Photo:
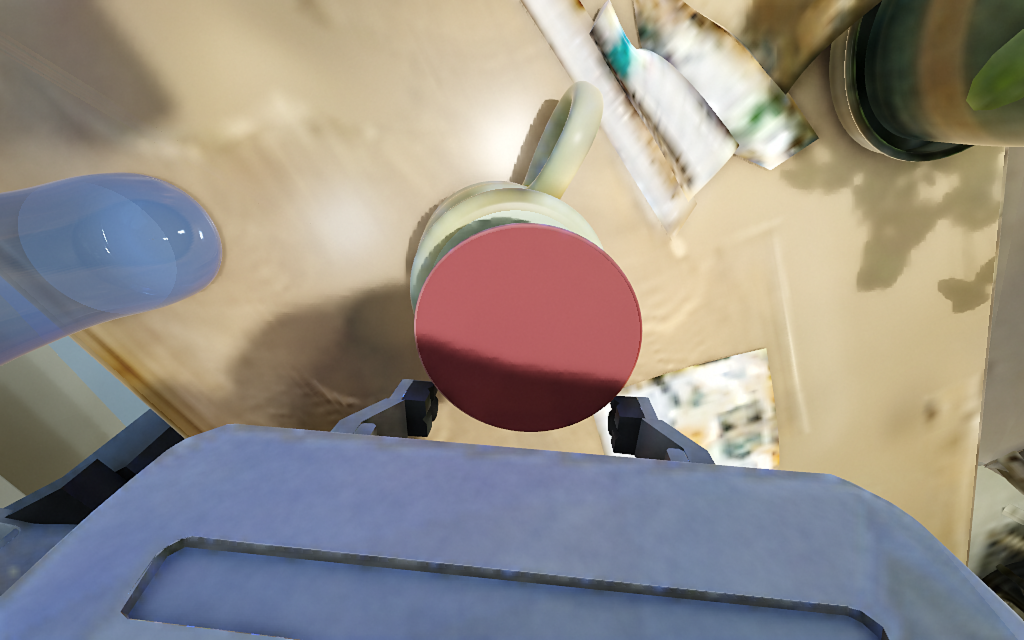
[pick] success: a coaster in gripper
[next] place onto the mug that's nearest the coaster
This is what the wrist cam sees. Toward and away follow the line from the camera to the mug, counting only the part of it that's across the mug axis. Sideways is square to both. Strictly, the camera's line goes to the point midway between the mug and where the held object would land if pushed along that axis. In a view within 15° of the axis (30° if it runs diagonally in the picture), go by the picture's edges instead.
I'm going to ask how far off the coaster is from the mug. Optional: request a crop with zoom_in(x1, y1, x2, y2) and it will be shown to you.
zoom_in(340, 90, 760, 510)
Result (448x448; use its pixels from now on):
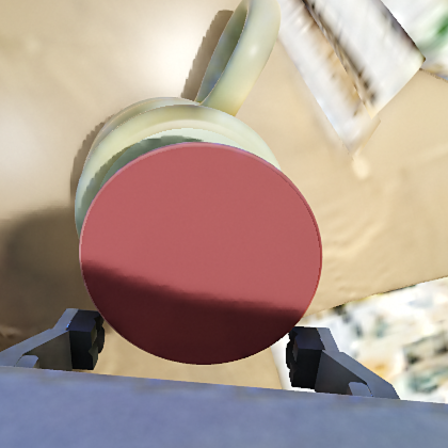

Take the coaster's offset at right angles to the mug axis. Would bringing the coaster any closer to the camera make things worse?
No

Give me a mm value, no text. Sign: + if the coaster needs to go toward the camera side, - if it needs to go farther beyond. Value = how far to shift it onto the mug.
4

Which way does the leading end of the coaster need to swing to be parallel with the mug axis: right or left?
left

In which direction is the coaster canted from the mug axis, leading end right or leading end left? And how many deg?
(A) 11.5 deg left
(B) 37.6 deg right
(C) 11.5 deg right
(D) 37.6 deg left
C

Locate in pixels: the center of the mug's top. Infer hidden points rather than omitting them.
[185, 221]

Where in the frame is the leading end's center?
[198, 262]

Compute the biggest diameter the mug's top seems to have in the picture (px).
207 px

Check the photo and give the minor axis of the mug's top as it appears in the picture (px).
193 px

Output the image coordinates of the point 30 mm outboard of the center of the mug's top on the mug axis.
[196, 246]

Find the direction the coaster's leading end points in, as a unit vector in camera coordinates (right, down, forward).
[0.08, -0.38, 0.92]

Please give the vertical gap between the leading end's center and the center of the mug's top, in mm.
36 mm

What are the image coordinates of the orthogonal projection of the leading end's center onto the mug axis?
[198, 252]
